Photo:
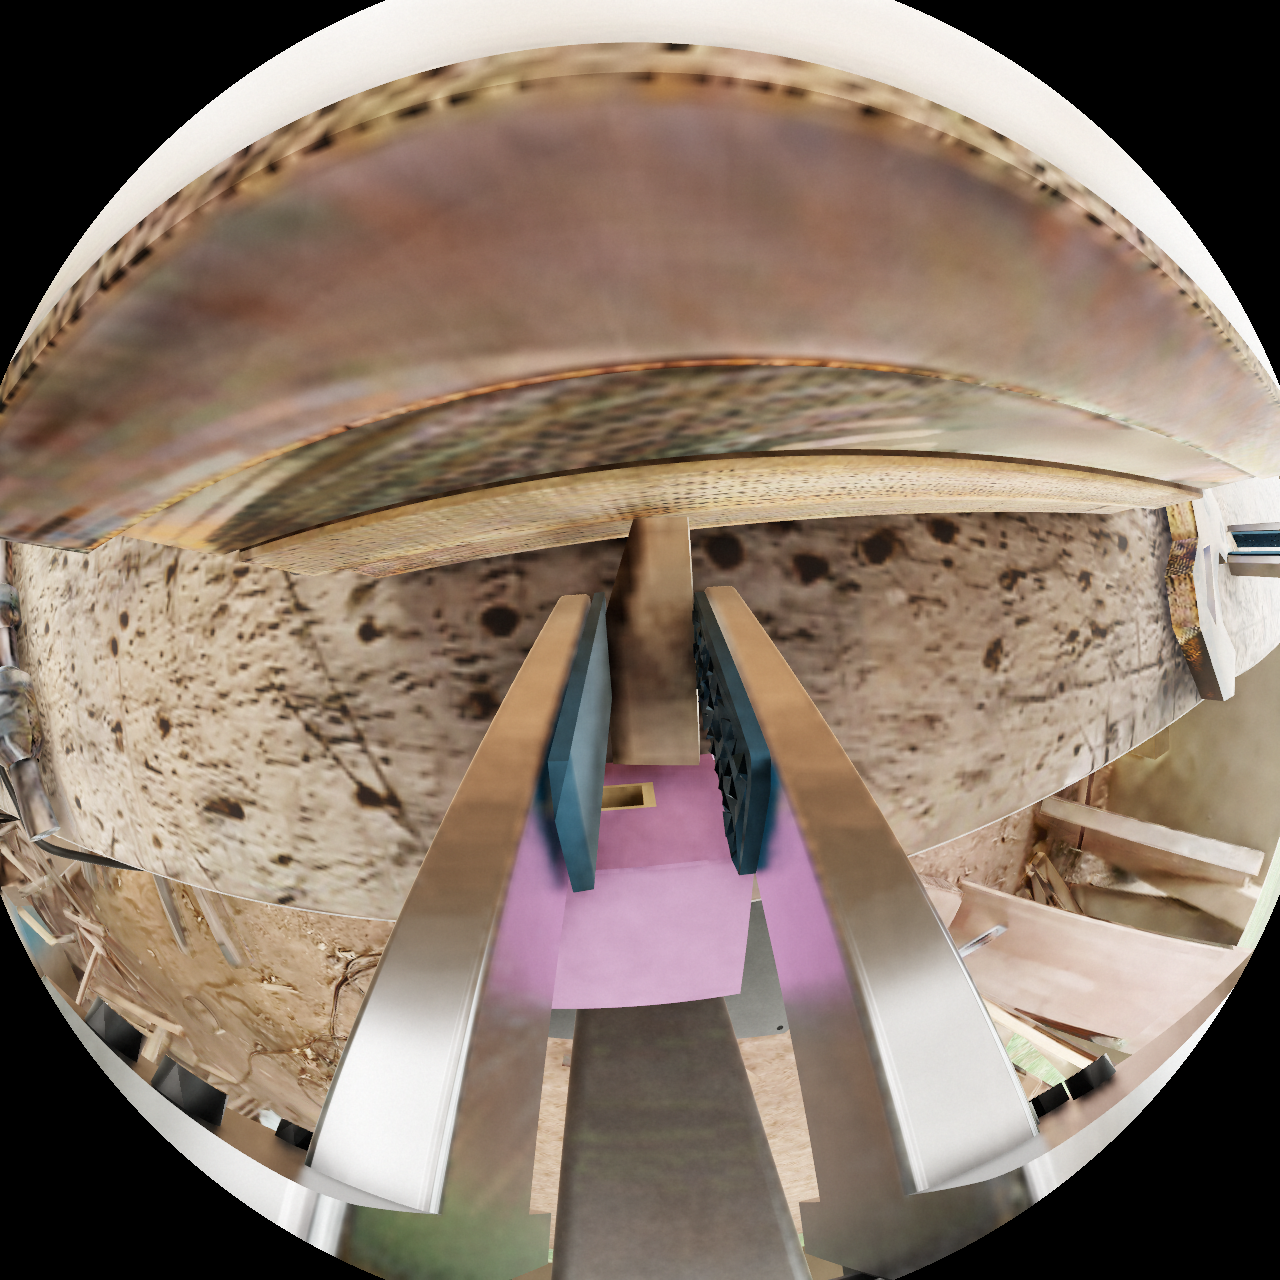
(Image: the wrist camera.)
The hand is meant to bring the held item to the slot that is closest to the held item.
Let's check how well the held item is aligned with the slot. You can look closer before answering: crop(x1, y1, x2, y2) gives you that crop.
crop(430, 460, 870, 900)
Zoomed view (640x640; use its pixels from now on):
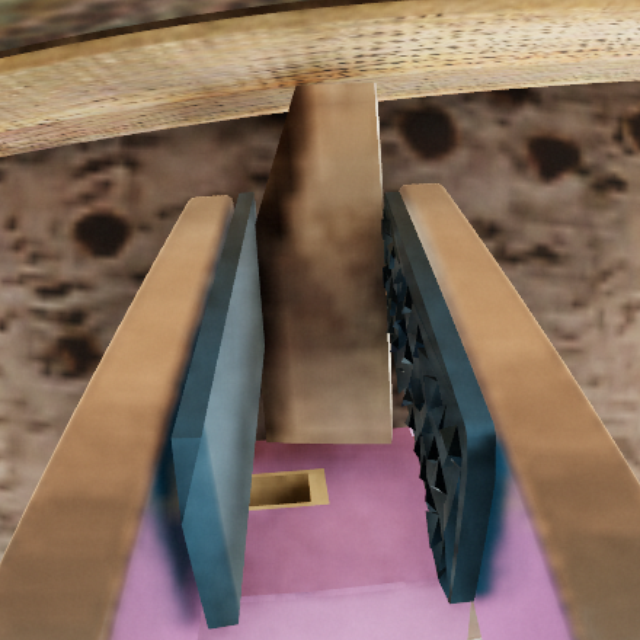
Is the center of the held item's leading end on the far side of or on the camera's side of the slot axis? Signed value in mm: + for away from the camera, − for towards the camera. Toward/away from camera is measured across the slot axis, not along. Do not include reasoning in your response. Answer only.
5.5
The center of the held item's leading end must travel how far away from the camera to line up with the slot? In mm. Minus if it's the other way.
-5.5
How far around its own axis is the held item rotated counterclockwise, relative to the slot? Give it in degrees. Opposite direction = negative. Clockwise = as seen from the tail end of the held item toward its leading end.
-11
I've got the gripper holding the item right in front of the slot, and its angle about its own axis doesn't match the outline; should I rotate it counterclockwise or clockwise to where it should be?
Rotate it 11° counterclockwise.
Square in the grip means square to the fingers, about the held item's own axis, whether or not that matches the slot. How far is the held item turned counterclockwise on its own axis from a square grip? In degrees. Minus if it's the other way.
-8
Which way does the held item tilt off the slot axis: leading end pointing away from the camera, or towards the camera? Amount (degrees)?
towards, 1°
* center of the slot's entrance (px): [240, 492]
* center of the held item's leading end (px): [330, 434]
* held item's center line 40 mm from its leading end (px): [314, 157]
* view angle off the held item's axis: 62°
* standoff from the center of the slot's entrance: 5.1 mm
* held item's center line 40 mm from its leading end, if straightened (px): [313, 157]
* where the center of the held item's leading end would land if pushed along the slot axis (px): [332, 464]
